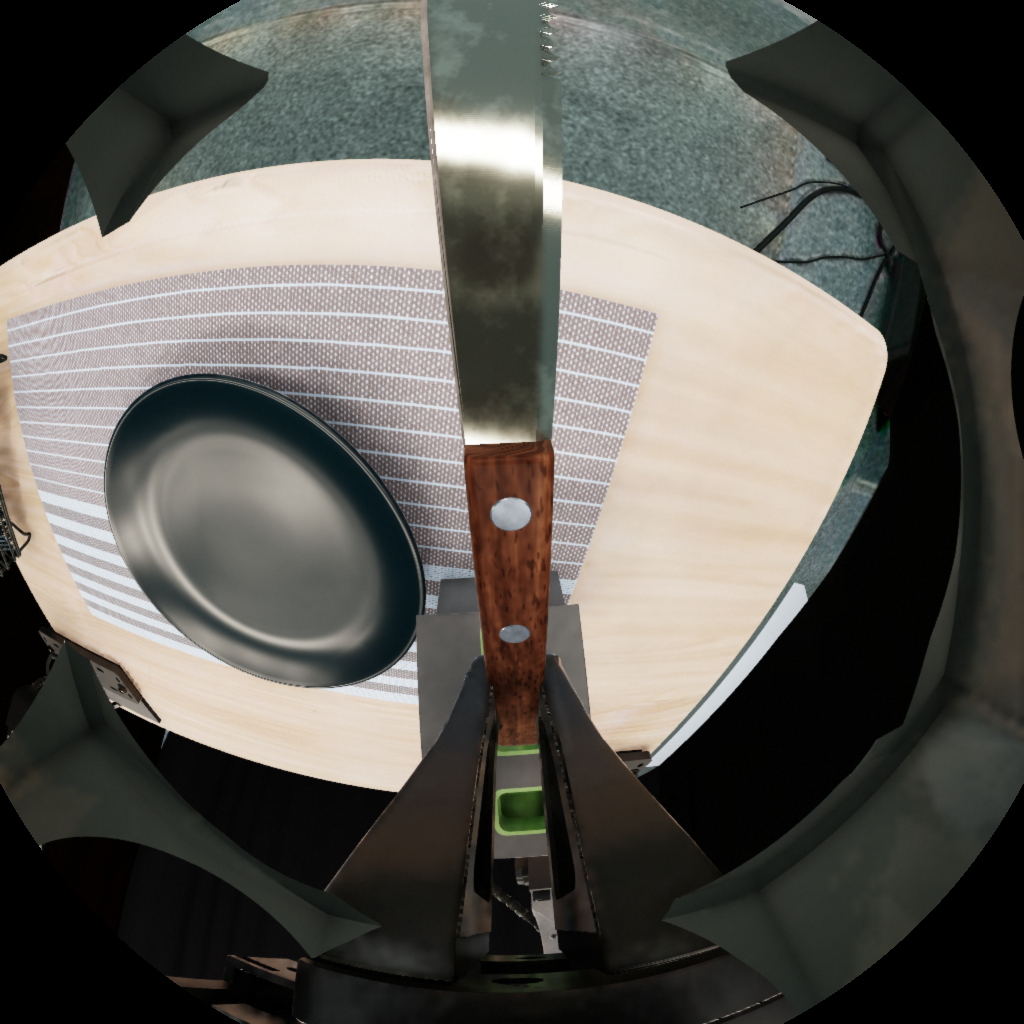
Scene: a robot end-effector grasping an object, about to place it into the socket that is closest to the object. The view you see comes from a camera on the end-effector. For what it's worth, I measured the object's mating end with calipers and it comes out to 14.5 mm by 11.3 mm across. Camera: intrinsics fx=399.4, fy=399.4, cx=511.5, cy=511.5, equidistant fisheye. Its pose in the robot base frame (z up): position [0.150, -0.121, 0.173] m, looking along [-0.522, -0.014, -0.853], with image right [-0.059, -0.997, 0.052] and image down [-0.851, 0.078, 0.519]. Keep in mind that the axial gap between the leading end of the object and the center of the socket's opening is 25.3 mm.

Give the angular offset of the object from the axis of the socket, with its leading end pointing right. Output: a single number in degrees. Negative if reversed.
0
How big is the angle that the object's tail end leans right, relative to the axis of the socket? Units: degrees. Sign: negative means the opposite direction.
0
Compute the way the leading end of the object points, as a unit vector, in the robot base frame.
[-0.99, 0.03, -0.10]
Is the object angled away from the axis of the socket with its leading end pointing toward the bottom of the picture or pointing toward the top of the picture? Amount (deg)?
down, 28°
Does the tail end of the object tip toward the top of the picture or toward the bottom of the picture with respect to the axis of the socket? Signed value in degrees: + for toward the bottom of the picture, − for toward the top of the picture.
-28
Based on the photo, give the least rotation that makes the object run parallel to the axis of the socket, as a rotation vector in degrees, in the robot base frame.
[-1, -28, 2]
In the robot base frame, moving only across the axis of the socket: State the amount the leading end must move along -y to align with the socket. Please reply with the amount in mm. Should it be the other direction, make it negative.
0
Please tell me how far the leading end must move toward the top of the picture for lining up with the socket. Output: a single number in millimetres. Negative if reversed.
-2
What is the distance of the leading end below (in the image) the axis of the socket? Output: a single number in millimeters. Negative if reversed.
-2
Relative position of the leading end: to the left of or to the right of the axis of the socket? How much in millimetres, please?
0 mm
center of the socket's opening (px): (518, 729)
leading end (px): (517, 732)
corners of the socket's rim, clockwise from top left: (490, 709), (543, 705), (547, 748), (493, 752)
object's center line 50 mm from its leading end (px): (514, 649)
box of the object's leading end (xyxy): [495, 717, 540, 747]
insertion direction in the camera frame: [0.02, 0.42, 0.91]
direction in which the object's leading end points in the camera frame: [0.02, 0.80, 0.60]
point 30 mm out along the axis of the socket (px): (518, 739)
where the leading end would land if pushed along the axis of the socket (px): (517, 725)
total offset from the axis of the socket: 2 mm
